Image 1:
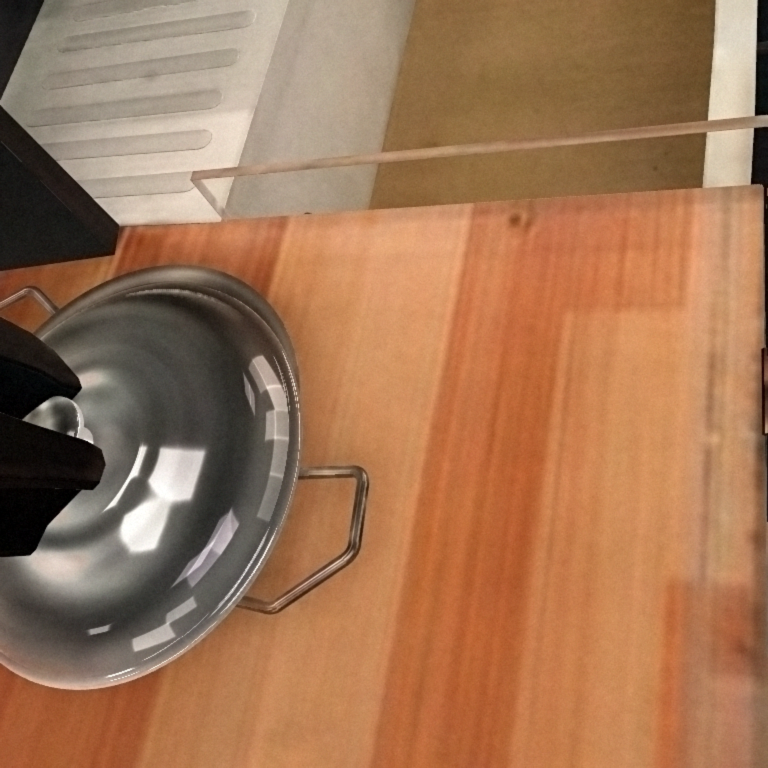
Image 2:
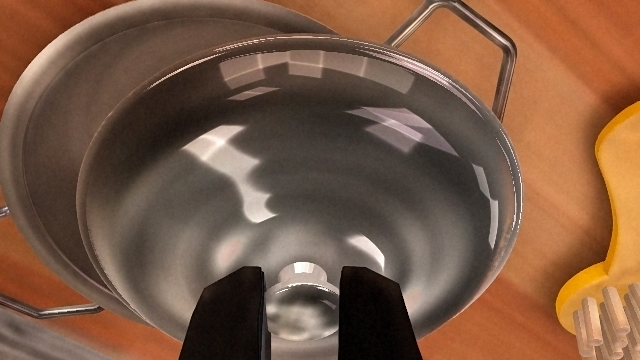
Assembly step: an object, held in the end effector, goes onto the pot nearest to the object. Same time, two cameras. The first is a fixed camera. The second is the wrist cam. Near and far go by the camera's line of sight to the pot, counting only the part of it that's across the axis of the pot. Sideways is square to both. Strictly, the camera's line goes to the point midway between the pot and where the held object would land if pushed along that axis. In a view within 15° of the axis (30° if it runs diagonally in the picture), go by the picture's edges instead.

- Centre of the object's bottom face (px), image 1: (116, 468)
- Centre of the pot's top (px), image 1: (120, 429)
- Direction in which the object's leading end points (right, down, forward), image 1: [0.37, 0.39, 0.84]
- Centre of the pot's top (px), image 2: (217, 198)
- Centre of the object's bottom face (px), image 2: (302, 230)
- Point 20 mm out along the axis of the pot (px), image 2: (207, 259)
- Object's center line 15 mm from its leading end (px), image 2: (304, 284)
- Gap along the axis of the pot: 13 mm
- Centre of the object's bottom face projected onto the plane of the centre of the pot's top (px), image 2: (302, 193)
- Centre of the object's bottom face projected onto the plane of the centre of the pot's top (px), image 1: (148, 487)
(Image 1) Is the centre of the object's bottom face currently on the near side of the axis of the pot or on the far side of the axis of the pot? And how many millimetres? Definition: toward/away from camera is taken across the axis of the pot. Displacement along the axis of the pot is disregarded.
17 mm to the near side
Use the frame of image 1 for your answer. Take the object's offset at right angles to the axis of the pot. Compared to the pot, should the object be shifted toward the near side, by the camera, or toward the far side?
Toward the far side, 17 mm.
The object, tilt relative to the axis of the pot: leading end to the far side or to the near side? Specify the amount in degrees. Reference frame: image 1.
1 degree to the near side
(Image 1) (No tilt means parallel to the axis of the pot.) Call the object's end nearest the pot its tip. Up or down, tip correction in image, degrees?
Down 3°
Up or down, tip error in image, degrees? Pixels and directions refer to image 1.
Up 3°
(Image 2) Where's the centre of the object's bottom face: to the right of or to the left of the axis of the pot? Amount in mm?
19 mm right
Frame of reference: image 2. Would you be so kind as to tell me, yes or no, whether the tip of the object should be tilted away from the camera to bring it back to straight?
Yes
